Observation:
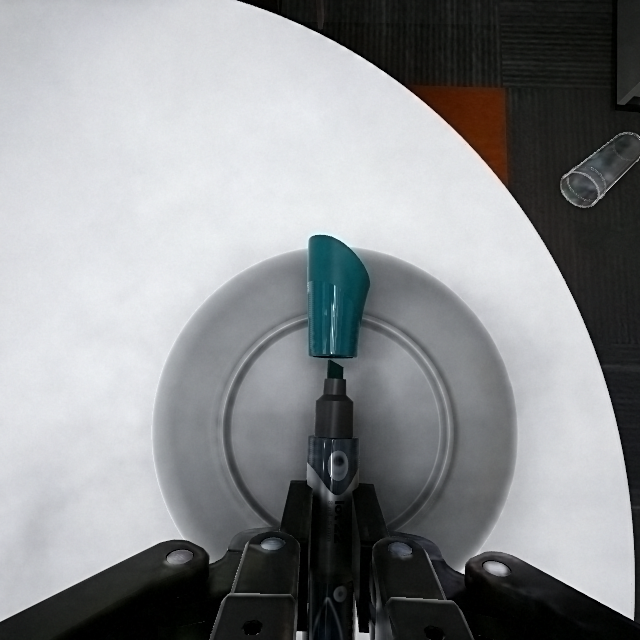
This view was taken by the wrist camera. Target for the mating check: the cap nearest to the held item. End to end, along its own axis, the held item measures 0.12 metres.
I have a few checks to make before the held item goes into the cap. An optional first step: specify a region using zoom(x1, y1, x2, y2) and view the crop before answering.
zoom(270, 340, 400, 470)
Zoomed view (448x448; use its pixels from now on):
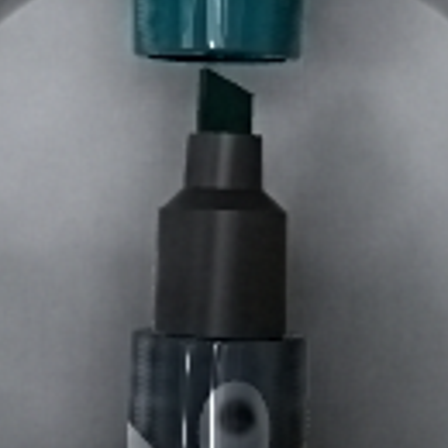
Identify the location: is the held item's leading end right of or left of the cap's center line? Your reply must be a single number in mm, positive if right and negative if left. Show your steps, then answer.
Leading end at [217, 69], cap at [216, 58]
Gap along the axis ≈ 1.2 mm
Pushed straight in, it lands at [218, 57]
Its miss has a component of 1.4 px right
Scale that way ≈ 10.42 px/mm
Offset = 1.4 / 10.42 = 0.1 mm
So: +0.1
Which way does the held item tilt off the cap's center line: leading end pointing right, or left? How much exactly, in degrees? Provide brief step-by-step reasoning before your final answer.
Leading end at [217, 69]
20 mm back along its center line: [212, 285]
If it were straight, that would be at [212, 285]
The difference has a component of 0.0 px right
At about 10.79 px/mm, that's 0.0 / 10.79 = 0.0 mm
Its rear end leans asin(0.0 / 20) = 0° that way
So: 0°
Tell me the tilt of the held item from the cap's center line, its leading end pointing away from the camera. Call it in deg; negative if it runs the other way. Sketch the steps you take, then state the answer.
If it were straight, the held item would be seen about 87° from end-on
It's seen about 84° from end-on
Its rear end leans 87 - 84 = 3° towards the camera, so its leading end points away from the camera
So: +3
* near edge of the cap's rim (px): [216, 54]
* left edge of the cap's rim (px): [146, 56]
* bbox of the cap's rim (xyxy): [146, 53, 287, 63]
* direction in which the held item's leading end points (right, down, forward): [0.03, -0.98, 0.19]
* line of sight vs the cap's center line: 87°
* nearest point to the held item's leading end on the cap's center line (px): [216, 71]
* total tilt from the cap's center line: 3°
